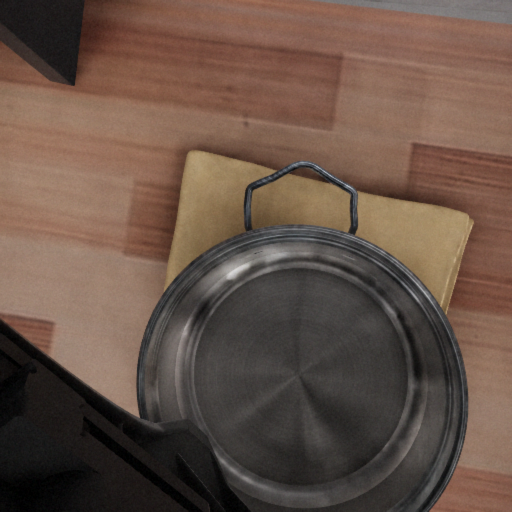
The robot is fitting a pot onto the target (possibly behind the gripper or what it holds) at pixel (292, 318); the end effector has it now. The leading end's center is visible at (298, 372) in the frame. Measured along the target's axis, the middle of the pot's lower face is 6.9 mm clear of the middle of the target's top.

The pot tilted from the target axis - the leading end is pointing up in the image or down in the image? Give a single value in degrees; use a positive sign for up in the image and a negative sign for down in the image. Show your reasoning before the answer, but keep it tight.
Leading end at (298, 372)
30 mm back along its center line: (296, 385)
If it were straight, that would be at (300, 395)
The difference has a component of 9.6 px up in the image
At about 3.32 px/mm, that's 9.6 / 3.32 = 2.9 mm
Its back end leans asin(2.9 / 30) = 6° that way, so its leading end points down in the image
Answer: -6

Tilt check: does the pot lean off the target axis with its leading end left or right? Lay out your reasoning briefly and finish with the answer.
Leading end at (298, 372)
30 mm back along its center line: (296, 385)
If it were straight, that would be at (300, 395)
The difference has a component of 4.4 px left
At about 3.33 px/mm, that's 4.4 / 3.33 = 1.3 mm
Its back end leans asin(1.3 / 30) = 2° that way, so its leading end points right
Answer: right

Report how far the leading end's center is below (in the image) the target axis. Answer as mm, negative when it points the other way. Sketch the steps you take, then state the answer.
Leading end at (298, 372), target at (292, 318)
Gap along the axis ≈ 6.9 mm
Pushed straight on, it lands at (297, 368)
Its miss has a component of 50.4 px down in the image
Scale that way ≈ 2.69 px/mm
Offset = 50.4 / 2.69 = 18.7 mm
Answer: 18.7

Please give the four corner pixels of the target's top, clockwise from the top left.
(192, 145), (470, 214), (396, 495), (122, 419)

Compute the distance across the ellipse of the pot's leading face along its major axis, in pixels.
236

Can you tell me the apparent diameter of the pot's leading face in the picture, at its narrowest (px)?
230

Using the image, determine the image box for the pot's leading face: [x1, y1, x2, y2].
[185, 258, 416, 492]

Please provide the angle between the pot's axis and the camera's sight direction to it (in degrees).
7
